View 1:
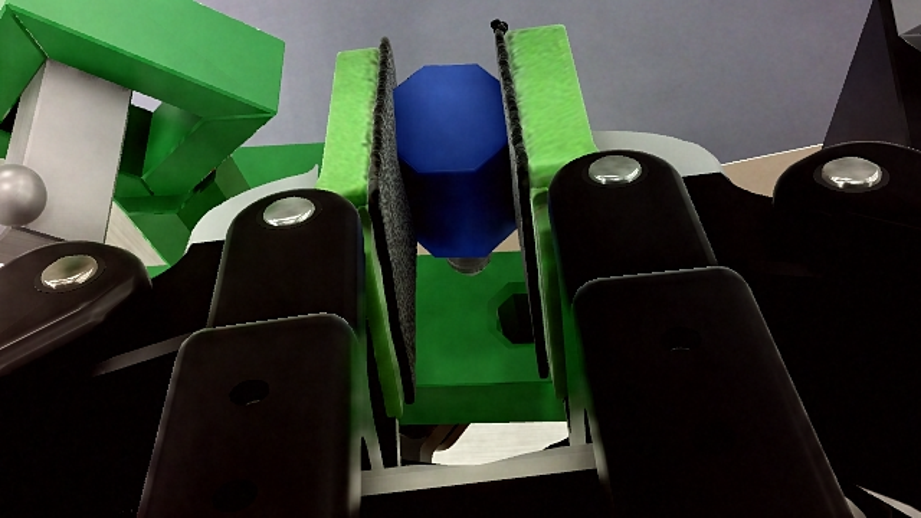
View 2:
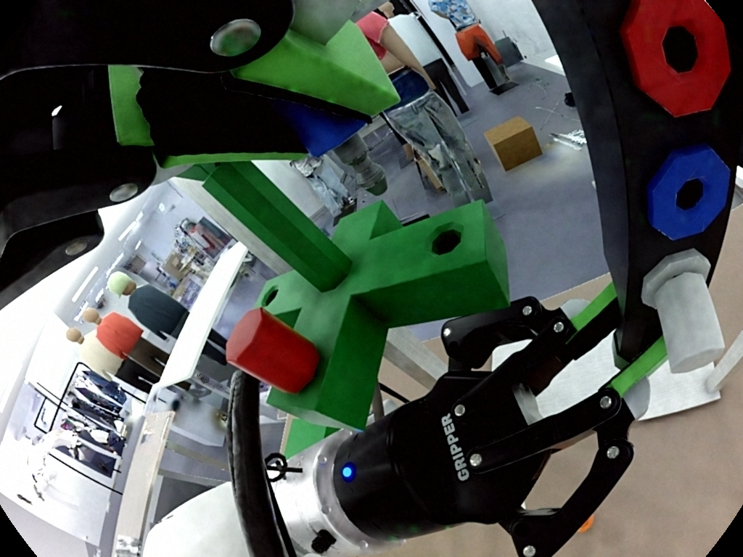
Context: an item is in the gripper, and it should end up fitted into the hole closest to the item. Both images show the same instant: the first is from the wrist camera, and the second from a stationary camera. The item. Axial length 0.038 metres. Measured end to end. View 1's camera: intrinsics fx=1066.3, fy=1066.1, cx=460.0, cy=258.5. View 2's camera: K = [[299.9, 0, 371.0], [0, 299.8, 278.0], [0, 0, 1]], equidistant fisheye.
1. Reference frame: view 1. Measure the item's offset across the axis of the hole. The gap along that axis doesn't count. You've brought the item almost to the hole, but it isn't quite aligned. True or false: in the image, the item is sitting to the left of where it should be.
True
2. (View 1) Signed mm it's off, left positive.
6.3 mm
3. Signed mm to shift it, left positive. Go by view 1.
-6.3 mm
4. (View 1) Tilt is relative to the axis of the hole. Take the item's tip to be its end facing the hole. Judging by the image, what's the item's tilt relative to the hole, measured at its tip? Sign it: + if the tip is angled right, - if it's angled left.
-3°
